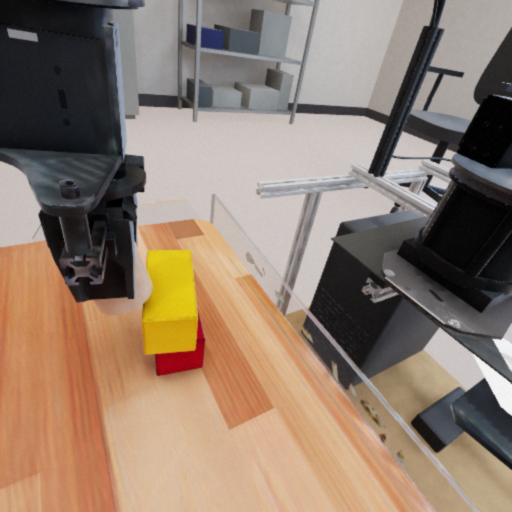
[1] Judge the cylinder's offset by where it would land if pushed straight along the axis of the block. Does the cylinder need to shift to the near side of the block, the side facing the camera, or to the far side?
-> far
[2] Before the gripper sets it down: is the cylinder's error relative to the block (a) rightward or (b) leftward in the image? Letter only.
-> b
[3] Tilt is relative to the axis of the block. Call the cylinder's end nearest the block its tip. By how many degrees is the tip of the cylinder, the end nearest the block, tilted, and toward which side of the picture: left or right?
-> 14° to the right
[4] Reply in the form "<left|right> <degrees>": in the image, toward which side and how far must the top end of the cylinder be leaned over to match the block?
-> right 14
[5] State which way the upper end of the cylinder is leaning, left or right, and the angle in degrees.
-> Left, 14 degrees
